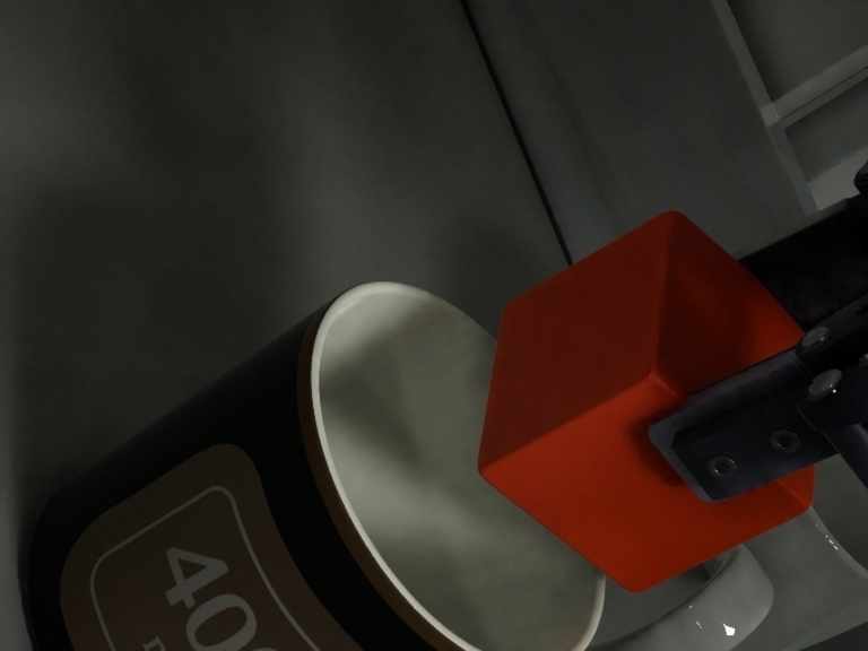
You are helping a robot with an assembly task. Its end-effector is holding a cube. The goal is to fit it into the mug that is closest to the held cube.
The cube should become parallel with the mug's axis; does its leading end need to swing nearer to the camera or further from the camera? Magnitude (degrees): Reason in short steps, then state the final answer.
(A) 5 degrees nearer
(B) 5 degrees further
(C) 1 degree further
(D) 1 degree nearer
If it were straight, the cube would be seen about 60° from end-on
It's seen about 55° from end-on
Its rear end leans 60 - 55 = 5° nearer to the camera, so its leading end points further from the camera
Final answer: A
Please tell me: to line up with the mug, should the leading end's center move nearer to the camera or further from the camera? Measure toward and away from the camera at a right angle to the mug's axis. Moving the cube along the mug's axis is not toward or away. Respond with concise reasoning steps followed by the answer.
Leading end at (566, 449), mug at (464, 472)
Gap along the axis ≈ 8.6 mm
Pushed straight in, it lands at (536, 466)
Its miss has a component of 65.4 px further from the camera
Scale that way ≈ 2.44 px/mm
Offset = 65.4 / 2.44 = 26.8 mm
Final answer: nearer
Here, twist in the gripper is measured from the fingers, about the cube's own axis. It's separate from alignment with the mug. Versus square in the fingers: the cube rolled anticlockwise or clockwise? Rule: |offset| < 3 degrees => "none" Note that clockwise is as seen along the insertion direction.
anticlockwise
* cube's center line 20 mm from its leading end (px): (636, 413)
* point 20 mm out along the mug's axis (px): (536, 430)
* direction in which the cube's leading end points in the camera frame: [-0.70, 0.41, 0.58]
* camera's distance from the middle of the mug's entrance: 58.5 cm
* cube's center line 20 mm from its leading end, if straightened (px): (638, 409)
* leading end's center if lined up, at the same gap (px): (495, 454)
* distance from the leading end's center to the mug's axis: 27.6 mm
